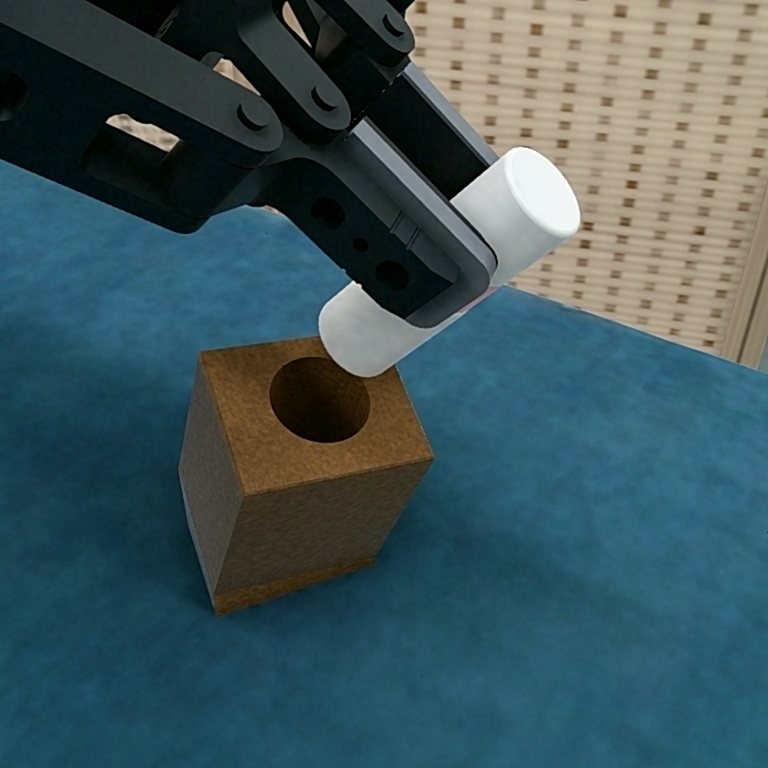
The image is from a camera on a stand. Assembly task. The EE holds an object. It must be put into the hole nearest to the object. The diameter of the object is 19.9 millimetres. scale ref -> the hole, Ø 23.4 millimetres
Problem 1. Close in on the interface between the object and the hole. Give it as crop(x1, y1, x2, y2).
crop(170, 140, 590, 560)
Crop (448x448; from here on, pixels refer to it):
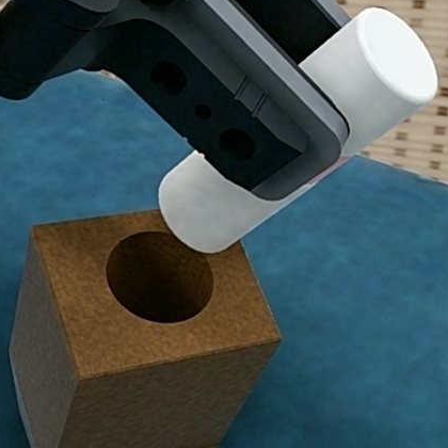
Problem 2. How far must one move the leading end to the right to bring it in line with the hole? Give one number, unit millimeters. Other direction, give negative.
-2.0
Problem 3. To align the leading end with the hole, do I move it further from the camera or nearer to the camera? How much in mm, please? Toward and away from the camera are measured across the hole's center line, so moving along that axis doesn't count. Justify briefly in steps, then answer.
Leading end at [194, 212], hole at [160, 275]
Gap along the axis ≈ 10.1 mm
Pushed straight in, it lands at [184, 239]
Its miss has a component of 42.2 px further from the camera
Scale that way ≈ 3.68 px/mm
Offset = 42.2 / 3.68 = 11.5 mm
So: nearer, 11.5 mm
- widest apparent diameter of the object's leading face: 94 px
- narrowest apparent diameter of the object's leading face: 61 px
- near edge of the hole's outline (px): [143, 319]
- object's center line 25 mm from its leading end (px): [270, 153]
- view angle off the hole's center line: 36 degrees
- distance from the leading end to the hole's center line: 11.6 mm
